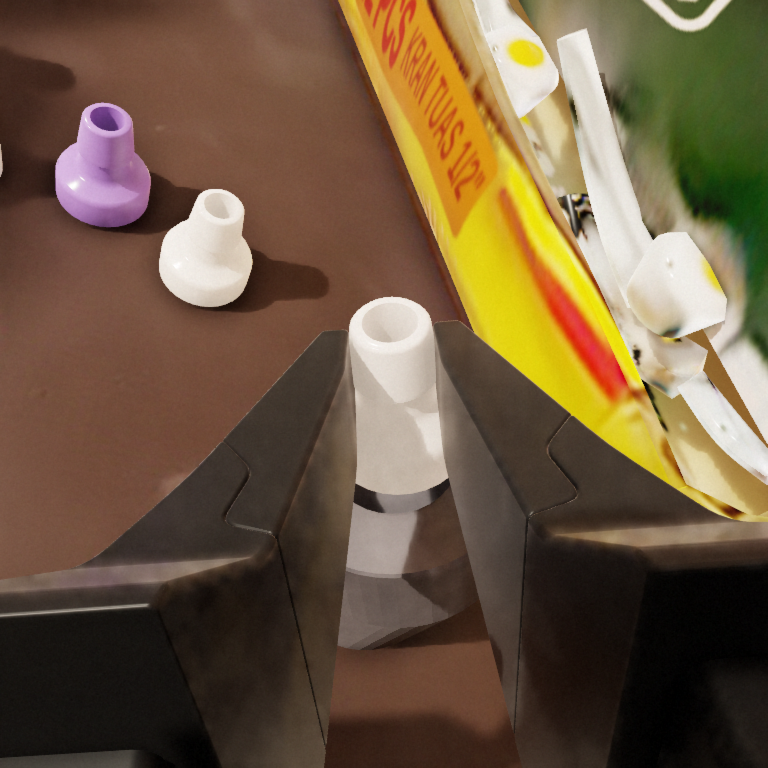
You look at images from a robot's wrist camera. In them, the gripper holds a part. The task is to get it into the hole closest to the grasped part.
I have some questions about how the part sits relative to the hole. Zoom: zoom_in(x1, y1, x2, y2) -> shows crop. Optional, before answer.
zoom_in(190, 240, 620, 670)
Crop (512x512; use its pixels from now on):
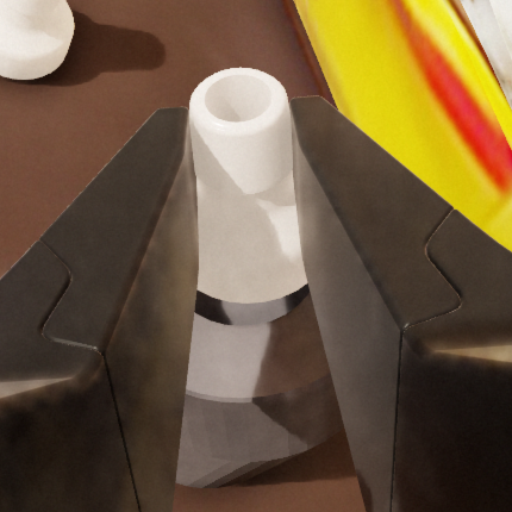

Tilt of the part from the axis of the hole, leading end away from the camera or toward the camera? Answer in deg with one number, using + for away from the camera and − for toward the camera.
-2

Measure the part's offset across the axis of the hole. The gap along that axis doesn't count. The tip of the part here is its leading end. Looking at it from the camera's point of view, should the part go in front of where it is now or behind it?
behind

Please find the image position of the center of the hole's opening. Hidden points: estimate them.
[243, 258]

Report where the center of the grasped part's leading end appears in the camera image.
[249, 235]

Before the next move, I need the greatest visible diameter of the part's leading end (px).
165 px

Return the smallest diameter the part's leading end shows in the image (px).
132 px

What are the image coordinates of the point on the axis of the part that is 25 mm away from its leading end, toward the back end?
[239, 116]

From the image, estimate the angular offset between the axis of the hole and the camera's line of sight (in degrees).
34°

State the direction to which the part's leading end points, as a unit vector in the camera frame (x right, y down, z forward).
[0.07, 0.65, 0.75]

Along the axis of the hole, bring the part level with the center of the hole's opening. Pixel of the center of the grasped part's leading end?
[256, 303]
